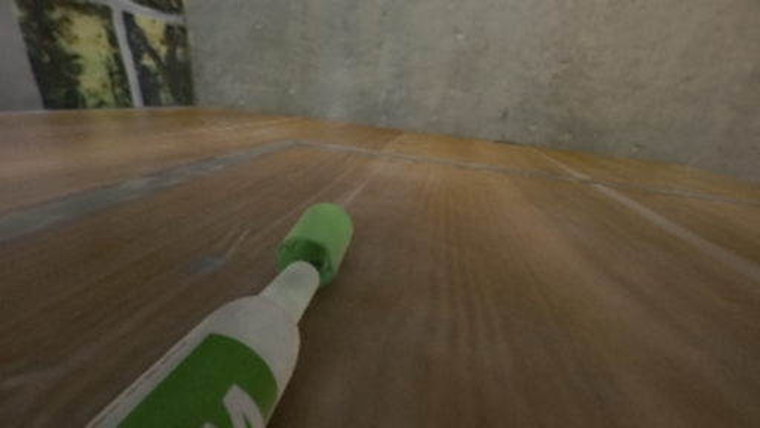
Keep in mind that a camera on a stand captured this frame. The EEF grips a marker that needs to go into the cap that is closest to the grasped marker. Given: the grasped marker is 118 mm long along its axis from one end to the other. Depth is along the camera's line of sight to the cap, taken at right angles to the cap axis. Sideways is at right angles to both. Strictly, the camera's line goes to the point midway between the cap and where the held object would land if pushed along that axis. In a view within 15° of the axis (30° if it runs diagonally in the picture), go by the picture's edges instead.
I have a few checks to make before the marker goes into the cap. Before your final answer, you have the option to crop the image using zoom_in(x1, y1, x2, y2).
zoom_in(230, 230, 380, 380)
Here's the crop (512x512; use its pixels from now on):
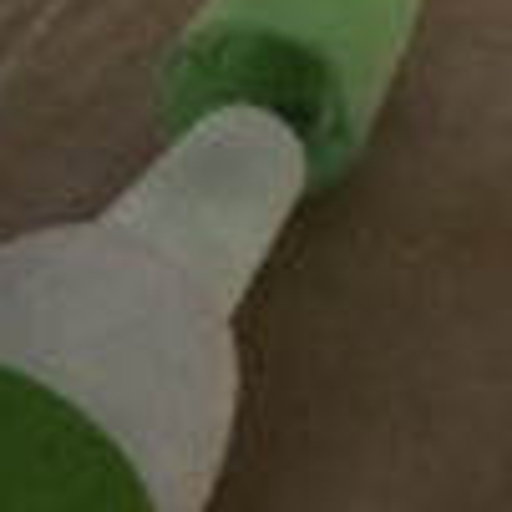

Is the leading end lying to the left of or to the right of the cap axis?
Right

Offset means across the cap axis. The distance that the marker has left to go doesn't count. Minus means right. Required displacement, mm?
2.4 mm

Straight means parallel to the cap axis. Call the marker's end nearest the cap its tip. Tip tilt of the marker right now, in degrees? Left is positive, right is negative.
-5°

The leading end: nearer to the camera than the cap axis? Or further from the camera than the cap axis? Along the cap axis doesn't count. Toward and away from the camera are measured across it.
Nearer

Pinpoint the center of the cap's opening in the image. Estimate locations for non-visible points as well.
[257, 115]

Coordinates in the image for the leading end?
[297, 110]

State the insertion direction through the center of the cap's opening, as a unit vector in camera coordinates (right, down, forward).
[0.07, -0.34, 0.94]

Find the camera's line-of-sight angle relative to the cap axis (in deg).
33

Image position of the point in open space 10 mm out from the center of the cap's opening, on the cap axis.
[213, 190]

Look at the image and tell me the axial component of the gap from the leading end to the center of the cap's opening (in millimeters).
1.7

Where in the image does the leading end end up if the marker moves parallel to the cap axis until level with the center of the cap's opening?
[303, 99]

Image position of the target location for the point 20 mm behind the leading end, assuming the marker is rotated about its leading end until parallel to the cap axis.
[205, 288]

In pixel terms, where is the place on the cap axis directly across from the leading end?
[250, 126]

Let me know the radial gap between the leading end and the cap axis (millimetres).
3.8
